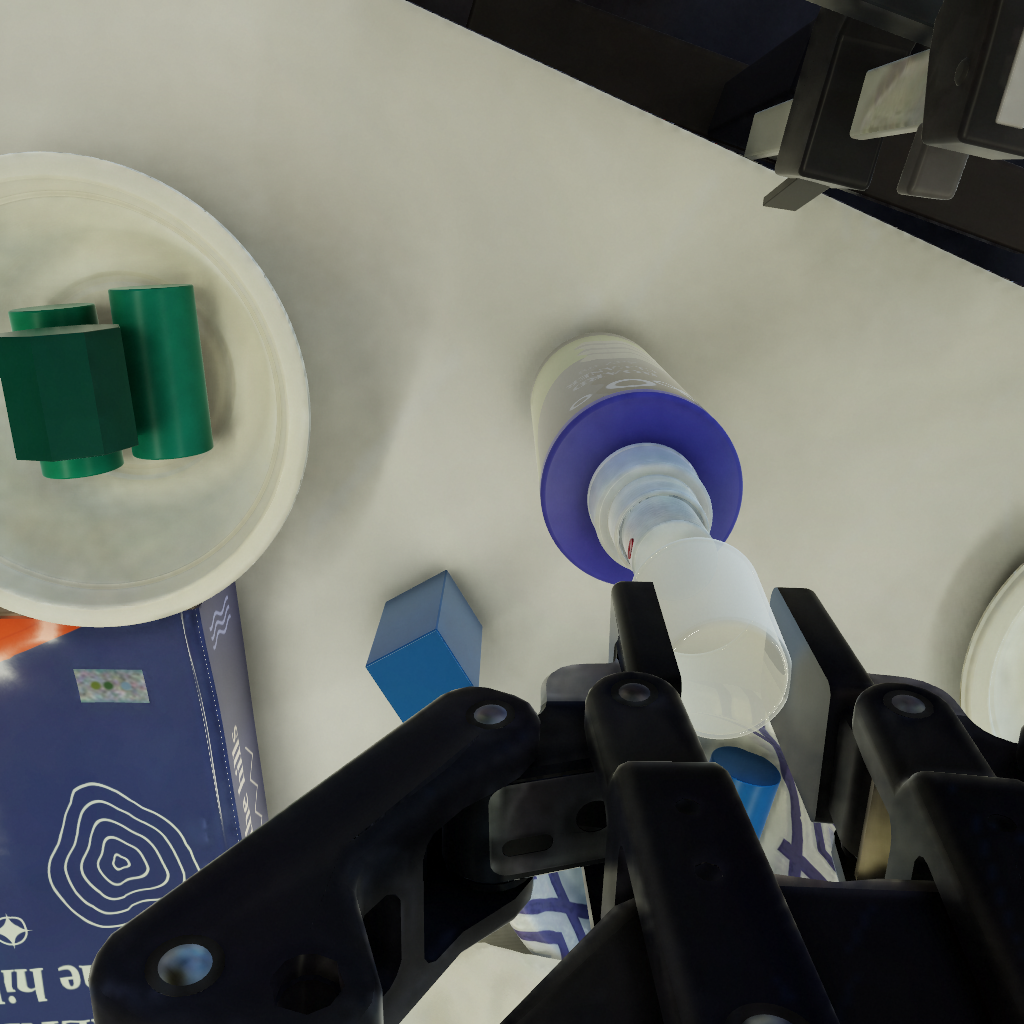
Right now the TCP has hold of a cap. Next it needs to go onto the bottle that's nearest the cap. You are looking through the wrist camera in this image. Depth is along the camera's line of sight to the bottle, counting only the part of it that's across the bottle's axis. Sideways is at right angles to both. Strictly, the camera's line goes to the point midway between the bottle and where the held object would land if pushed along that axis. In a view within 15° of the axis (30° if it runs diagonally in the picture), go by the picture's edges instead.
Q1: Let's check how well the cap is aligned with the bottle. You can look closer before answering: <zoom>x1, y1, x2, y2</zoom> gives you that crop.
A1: <zoom>580, 490, 820, 730</zoom>
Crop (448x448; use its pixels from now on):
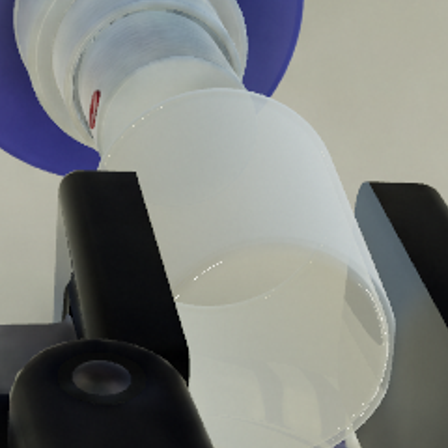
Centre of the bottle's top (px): (178, 134)
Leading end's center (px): (213, 202)
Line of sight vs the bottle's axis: 22°
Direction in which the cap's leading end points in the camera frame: [0.02, -0.33, 0.94]
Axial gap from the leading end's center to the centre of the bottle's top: 14.9 mm
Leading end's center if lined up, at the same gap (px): (201, 185)
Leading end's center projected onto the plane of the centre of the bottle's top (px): (189, 150)

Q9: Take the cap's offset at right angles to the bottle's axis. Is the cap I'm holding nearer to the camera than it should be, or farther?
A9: It's farther than it should be.

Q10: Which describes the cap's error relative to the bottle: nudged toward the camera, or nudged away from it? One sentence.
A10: It's nudged away from the camera.

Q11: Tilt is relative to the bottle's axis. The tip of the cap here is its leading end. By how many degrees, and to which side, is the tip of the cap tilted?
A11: 2° to the right

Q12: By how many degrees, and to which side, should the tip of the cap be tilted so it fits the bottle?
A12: 2° to the left

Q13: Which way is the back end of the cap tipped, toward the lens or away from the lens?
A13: Away from the lens
